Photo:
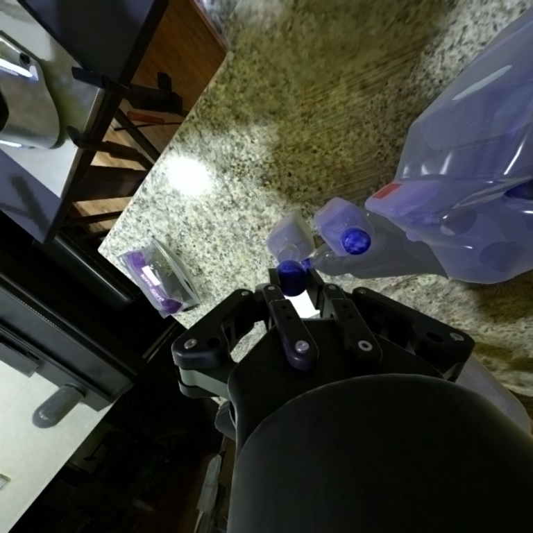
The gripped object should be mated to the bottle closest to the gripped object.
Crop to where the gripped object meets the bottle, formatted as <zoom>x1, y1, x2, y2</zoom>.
<zoom>250, 210, 350, 310</zoom>
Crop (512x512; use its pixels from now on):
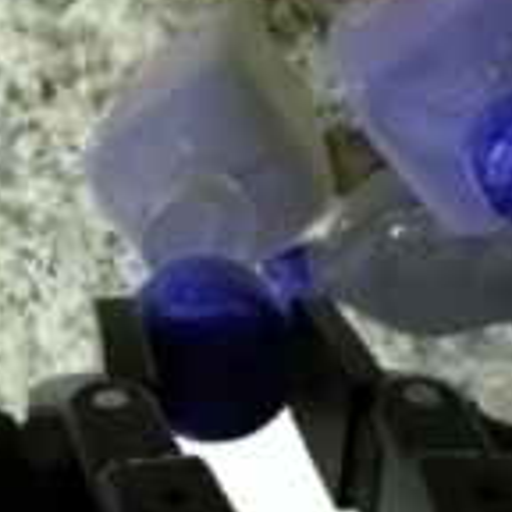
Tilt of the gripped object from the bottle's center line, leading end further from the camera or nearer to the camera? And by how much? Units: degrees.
Further, 3°
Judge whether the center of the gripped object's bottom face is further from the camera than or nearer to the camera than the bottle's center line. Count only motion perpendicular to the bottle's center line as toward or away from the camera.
Nearer
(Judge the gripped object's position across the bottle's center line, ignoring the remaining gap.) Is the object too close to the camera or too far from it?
Too close
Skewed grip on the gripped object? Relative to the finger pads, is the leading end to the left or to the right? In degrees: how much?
Right, 1°
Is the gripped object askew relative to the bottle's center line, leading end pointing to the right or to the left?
Left
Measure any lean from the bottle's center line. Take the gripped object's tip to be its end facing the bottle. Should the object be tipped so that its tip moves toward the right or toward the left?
Its tip should move toward the right.
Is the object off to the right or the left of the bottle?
It's off to the right.
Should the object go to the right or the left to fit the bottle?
It should go to the left.
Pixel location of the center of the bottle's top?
[194, 248]
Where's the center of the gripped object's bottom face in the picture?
[202, 329]
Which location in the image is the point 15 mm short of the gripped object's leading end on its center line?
[215, 365]
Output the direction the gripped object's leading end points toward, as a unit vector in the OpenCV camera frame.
[-0.03, -0.39, 0.92]
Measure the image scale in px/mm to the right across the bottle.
4.0
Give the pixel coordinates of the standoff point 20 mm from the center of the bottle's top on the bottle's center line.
[189, 281]
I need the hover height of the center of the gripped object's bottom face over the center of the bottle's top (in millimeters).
58 mm
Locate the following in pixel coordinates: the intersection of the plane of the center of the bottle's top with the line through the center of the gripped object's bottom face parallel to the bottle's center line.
[213, 221]
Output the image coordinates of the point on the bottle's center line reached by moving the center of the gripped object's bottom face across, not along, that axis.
[178, 361]
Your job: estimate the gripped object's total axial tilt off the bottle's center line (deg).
11°
